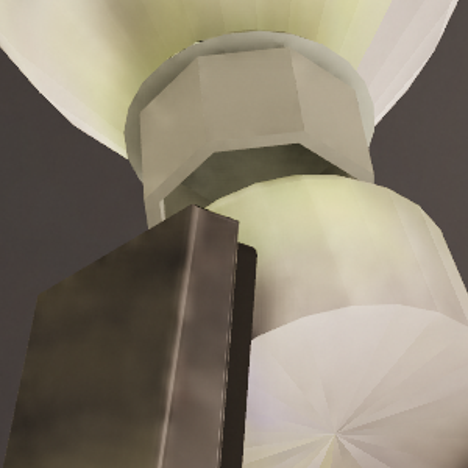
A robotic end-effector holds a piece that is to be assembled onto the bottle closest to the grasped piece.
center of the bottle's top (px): (260, 221)
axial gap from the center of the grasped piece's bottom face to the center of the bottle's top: 14 mm
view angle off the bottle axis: 44.7 deg
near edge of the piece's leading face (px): (268, 171)
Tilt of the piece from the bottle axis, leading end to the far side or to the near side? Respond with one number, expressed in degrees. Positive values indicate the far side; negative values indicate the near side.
1.4
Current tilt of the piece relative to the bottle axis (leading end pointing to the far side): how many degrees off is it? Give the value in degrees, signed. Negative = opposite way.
1.4
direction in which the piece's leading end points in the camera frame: [-0.25, -0.57, 0.78]
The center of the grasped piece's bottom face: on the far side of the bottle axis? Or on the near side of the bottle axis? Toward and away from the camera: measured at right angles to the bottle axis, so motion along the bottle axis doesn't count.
near side
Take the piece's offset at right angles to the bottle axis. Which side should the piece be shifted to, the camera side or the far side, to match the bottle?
The far side, 5 mm.
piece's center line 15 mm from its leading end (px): (330, 420)
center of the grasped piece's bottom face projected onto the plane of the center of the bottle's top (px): (268, 179)
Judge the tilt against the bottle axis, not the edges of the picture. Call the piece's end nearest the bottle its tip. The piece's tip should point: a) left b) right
b
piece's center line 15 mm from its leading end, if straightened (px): (305, 429)
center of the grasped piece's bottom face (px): (284, 290)
